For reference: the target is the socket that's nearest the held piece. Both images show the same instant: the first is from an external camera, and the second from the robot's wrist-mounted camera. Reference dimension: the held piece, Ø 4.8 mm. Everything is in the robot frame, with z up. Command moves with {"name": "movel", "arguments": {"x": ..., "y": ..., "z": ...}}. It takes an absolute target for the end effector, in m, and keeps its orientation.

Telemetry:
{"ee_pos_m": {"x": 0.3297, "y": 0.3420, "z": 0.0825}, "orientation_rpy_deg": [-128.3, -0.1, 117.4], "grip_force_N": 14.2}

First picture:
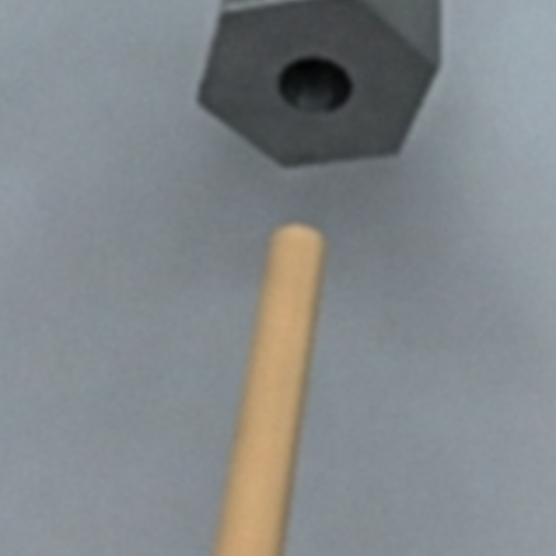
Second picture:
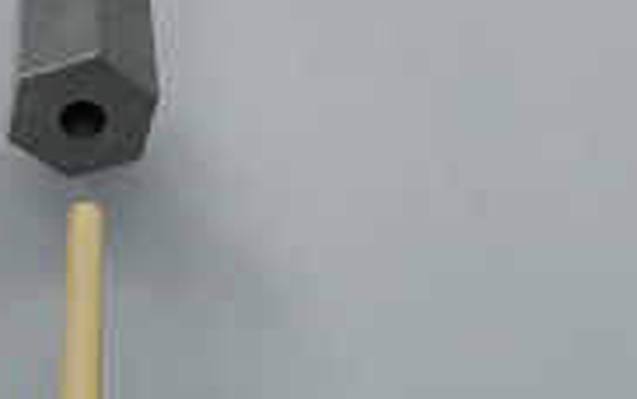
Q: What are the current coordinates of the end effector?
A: {"x": 0.3297, "y": 0.3420, "z": 0.0825}
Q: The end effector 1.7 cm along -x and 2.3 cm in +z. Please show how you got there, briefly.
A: Now at {"x": 0.3297, "y": 0.3420, "z": 0.0825}
Move by {"x": -0.0170, "y": 0.0000, "z": 0.0230}
x: 0.3297 - 0.0170 = 0.3127
y: 0.3420 + 0.0000 = 0.3420
z: 0.0825 + 0.0230 = 0.1055
Final answer: {"name": "movel", "arguments": {"x": 0.3127, "y": 0.3420, "z": 0.1055}}
